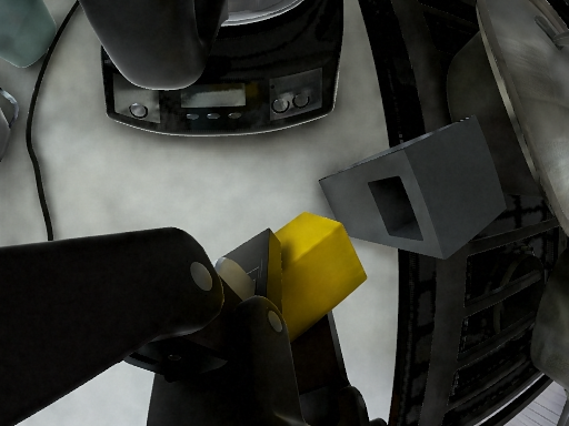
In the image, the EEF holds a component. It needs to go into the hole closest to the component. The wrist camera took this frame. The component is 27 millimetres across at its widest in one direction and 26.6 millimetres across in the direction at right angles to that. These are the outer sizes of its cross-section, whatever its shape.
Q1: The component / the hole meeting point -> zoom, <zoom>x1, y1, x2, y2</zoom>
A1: <zoom>260, 120, 520, 380</zoom>
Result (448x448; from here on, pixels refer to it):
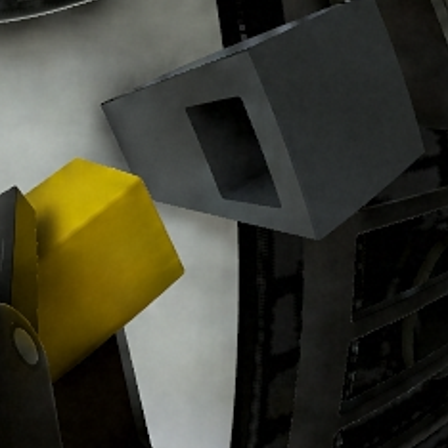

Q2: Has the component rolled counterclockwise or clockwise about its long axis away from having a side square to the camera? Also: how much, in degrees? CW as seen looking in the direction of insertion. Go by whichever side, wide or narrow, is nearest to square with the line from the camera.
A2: clockwise, 32.5°

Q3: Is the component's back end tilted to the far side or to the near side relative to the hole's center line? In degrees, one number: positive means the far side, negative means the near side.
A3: -4.8

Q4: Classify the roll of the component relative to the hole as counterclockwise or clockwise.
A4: clockwise

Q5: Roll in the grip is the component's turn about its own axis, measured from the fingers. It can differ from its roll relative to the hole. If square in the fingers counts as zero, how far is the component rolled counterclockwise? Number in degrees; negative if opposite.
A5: -1.1

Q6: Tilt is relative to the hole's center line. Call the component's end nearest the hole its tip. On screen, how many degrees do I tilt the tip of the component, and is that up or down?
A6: 10.5°, down

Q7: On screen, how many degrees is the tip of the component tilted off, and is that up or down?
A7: 10.5°, up
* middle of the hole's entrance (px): [230, 153]
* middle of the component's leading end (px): [130, 211]
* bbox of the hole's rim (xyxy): [184, 95, 282, 208]
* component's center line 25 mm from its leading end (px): [42, 281]
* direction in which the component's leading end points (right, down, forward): [0.79, -0.57, 0.25]
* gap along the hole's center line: 29.1 mm
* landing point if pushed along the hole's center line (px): [231, 155]
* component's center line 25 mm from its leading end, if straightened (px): [30, 263]
